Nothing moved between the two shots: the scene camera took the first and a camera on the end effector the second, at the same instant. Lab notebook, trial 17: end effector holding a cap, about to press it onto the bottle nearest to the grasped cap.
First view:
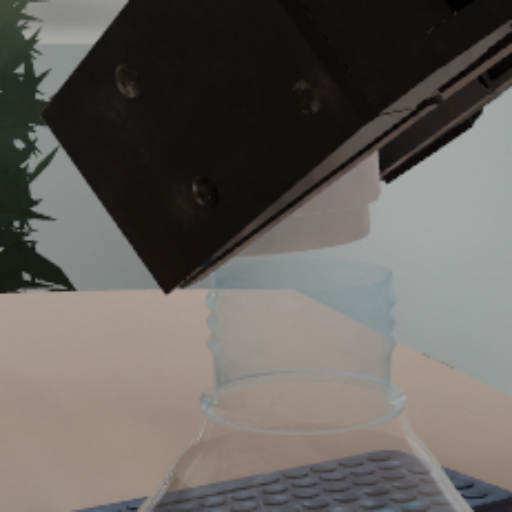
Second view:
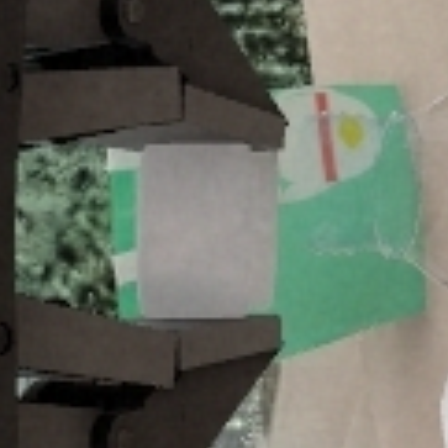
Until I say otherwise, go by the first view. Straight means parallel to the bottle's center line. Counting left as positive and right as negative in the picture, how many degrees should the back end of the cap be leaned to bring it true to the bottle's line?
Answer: -3°

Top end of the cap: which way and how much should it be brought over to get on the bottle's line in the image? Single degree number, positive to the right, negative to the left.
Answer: 3°

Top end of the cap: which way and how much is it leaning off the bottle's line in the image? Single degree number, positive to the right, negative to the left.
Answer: -3°

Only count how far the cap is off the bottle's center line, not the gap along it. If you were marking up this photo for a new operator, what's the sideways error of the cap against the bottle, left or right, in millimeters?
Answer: Left, 6 mm

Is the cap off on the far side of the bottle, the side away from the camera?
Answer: No

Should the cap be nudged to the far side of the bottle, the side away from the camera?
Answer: Yes
